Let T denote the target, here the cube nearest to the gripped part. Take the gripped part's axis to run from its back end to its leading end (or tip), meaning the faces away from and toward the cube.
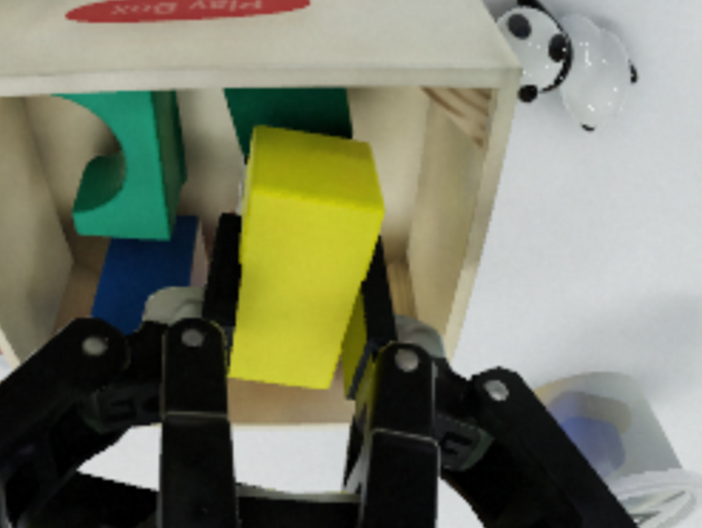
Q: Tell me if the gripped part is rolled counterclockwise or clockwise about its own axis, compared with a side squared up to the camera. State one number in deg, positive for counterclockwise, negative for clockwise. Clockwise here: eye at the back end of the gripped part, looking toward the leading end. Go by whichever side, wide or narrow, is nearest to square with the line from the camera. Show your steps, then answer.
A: Across its leading end, its midline runs from [239, 222] to [346, 237]
Square to the camera, that would run from [239, 228] to [347, 231]
So it's rolled about 8° clockwise
So: -8
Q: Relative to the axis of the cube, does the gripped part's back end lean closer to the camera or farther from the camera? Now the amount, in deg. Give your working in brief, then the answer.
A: Leading end at [293, 229]
20 mm back along its center line: [291, 279]
If it were straight, that would be at [293, 286]
The difference has a component of 6.5 px closer to the camera
At about 2.72 px/mm, that's 6.5 / 2.72 = 2.4 mm
Its back end leans asin(2.4 / 20) = 7° that way, so its leading end points farther from the camera
So: Closer, 7°
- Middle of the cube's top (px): [292, 212]
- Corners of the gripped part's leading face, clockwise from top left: [254, 123], [371, 142], [325, 315], [228, 302]
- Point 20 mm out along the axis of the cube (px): [292, 265]
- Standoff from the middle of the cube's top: 6.6 mm
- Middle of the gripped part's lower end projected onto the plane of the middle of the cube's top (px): [293, 213]
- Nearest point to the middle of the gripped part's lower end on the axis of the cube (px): [292, 229]
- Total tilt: 7°
